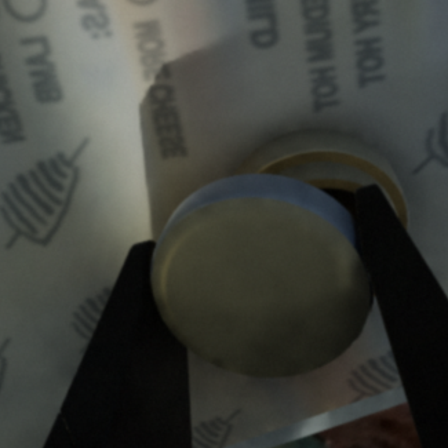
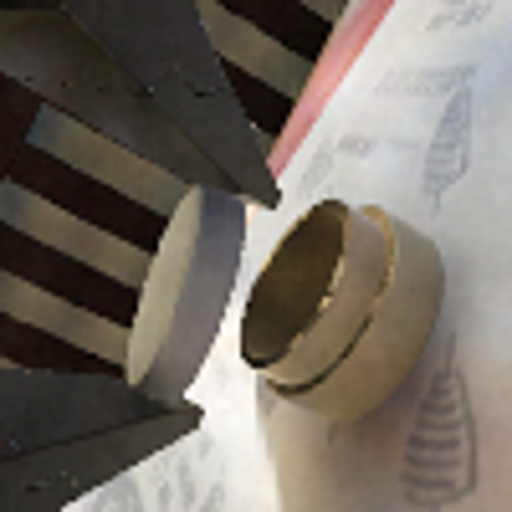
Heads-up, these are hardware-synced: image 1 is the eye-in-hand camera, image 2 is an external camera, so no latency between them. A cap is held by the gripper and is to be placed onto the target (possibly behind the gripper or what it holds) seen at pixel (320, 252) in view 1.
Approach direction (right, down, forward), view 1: [-0.03, -0.57, 0.82]
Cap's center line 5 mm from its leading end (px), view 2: [178, 291]
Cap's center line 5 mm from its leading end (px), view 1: [261, 285]
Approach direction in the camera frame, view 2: [0.85, 0.43, 0.29]

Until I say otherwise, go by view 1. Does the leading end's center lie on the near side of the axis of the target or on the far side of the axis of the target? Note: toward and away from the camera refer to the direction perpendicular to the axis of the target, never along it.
Near side

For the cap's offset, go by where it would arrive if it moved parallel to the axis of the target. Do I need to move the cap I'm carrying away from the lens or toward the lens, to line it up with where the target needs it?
I need to move it away from the lens.
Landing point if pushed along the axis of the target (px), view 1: [262, 238]
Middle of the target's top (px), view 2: [290, 282]
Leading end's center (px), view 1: [264, 269]
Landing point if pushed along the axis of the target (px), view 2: [251, 323]
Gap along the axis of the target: 10.5 mm

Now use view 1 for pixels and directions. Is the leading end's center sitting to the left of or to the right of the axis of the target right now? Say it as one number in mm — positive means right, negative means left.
-11.1

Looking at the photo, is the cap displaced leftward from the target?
Yes
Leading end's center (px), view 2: [204, 299]
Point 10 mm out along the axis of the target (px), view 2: [244, 257]

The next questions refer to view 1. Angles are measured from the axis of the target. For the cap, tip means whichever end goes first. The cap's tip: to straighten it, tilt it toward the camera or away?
Toward, by 4.3°.

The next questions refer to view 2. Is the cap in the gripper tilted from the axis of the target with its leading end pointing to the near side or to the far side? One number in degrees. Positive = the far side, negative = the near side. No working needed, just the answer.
-5.8

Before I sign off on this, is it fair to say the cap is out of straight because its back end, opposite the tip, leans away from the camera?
Yes

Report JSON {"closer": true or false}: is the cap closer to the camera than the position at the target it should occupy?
{"closer": false}

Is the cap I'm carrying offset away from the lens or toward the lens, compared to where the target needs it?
It's offset away from the lens.
